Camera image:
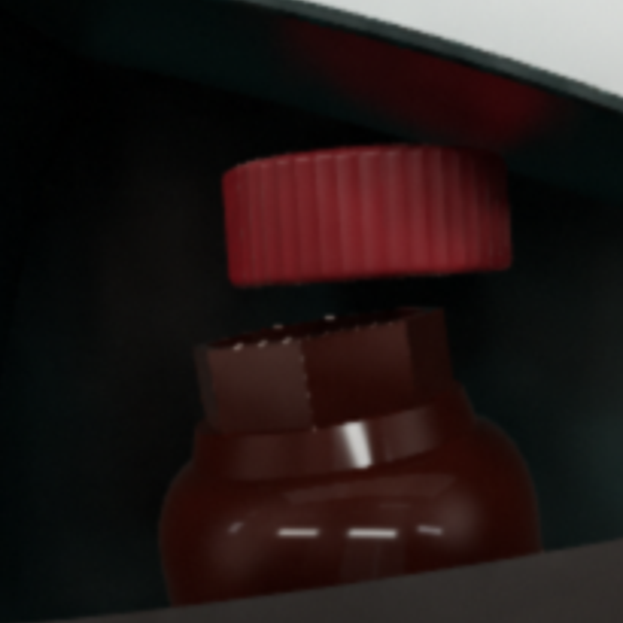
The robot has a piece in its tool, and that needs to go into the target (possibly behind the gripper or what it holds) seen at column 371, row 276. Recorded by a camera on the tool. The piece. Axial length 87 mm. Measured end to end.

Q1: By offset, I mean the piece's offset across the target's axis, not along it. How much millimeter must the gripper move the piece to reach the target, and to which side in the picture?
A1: 6.9 mm to the right
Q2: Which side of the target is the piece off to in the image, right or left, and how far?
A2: Left, 6.9 mm
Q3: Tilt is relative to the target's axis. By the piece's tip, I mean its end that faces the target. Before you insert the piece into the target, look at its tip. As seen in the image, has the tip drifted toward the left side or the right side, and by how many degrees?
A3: The left side, 5 degrees
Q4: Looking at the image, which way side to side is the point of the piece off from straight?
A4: Left
